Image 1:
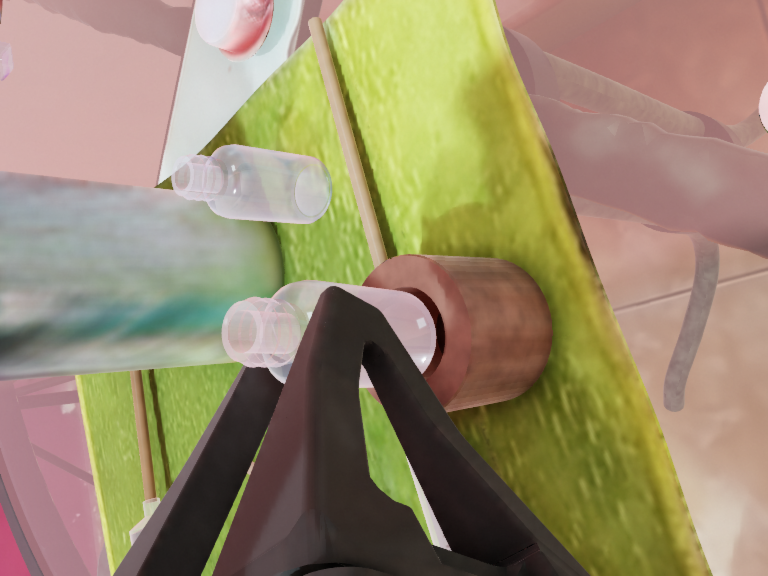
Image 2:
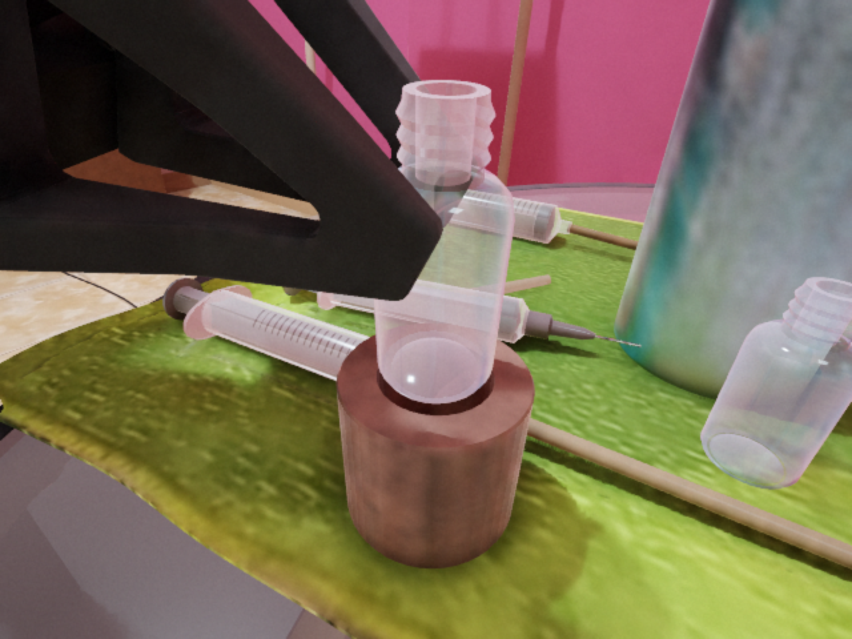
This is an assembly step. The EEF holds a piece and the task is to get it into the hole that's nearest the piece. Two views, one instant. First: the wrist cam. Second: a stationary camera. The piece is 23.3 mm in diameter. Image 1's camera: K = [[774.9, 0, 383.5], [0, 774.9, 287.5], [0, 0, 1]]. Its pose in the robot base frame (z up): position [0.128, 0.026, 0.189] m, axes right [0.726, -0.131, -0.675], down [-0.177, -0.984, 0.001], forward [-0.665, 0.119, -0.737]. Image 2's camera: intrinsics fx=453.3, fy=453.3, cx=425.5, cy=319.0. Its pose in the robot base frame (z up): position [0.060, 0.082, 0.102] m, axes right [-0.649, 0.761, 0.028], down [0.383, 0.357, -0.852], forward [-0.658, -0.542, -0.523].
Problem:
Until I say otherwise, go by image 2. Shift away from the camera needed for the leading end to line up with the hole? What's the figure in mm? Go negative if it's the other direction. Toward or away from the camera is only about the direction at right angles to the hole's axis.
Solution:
-0.7

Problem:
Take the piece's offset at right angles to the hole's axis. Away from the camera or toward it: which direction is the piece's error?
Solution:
Away from the camera.

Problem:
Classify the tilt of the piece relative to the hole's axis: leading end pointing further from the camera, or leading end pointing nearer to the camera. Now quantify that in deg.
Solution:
further, 6°

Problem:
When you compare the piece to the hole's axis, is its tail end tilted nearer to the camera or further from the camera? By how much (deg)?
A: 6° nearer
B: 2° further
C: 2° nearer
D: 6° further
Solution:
A
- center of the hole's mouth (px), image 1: (406, 335)
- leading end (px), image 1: (401, 338)
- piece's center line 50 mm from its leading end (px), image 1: (249, 331)
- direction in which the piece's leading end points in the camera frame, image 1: [0.61, 0.08, 0.79]
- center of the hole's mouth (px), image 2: (435, 374)
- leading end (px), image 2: (434, 365)
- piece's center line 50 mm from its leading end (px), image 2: (445, 104)
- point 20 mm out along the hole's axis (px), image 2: (439, 288)
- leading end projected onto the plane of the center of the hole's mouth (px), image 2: (434, 371)
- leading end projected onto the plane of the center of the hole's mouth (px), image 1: (405, 338)

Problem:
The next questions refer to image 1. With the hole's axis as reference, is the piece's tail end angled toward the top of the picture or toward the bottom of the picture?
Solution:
up

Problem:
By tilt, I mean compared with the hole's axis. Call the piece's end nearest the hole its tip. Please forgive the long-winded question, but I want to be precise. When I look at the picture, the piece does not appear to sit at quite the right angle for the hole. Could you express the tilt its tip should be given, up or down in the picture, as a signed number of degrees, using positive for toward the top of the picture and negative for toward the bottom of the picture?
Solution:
+4°

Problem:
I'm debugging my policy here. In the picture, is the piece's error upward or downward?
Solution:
Downward

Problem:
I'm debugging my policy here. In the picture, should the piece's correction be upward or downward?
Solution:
Upward
